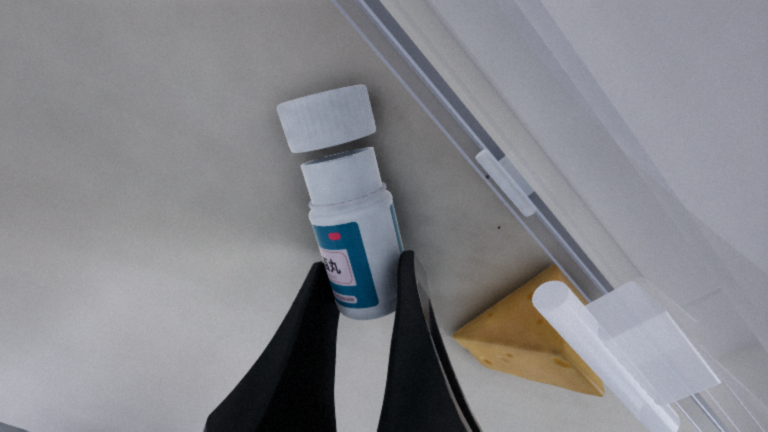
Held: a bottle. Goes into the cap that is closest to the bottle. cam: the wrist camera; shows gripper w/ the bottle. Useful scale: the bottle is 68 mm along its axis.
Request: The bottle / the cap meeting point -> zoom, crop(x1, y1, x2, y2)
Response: crop(180, 90, 450, 360)
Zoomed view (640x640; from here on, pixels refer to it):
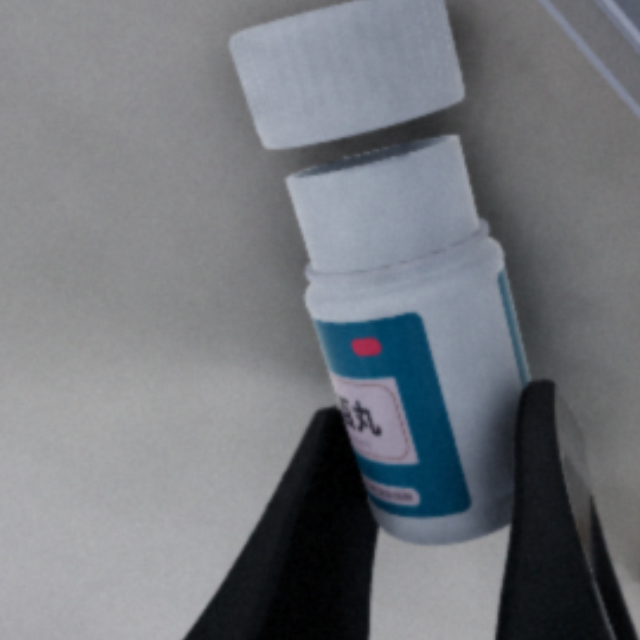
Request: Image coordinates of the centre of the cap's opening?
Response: (365, 120)
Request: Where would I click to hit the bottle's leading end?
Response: (372, 156)
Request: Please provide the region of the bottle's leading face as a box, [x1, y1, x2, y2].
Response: [285, 135, 458, 179]
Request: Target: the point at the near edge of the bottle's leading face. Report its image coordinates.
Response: (374, 163)
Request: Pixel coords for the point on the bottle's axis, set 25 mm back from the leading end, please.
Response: (409, 290)
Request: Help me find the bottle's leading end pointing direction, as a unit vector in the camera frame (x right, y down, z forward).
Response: [-0.22, -0.93, -0.29]
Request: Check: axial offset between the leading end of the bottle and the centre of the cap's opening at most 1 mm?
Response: no
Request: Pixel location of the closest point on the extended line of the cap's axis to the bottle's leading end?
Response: (375, 154)
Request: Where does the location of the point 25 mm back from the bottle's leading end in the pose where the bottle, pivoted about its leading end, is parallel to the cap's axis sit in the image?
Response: (410, 287)
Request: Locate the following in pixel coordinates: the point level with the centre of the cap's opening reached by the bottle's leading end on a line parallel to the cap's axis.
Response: (363, 122)
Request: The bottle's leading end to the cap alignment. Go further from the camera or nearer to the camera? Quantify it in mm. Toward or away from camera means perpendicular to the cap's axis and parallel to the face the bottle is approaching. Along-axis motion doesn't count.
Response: Hard to tell from this view: probably between 7.0 mm nearer and 11.0 mm further. I'd look again from closer, or from another side.
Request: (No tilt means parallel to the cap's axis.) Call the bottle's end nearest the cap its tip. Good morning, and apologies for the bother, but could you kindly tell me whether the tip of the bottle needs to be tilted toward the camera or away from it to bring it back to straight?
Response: Toward
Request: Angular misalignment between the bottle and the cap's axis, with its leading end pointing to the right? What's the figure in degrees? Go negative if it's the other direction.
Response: +1
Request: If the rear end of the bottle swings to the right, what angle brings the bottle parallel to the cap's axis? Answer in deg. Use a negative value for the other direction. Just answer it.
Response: +1
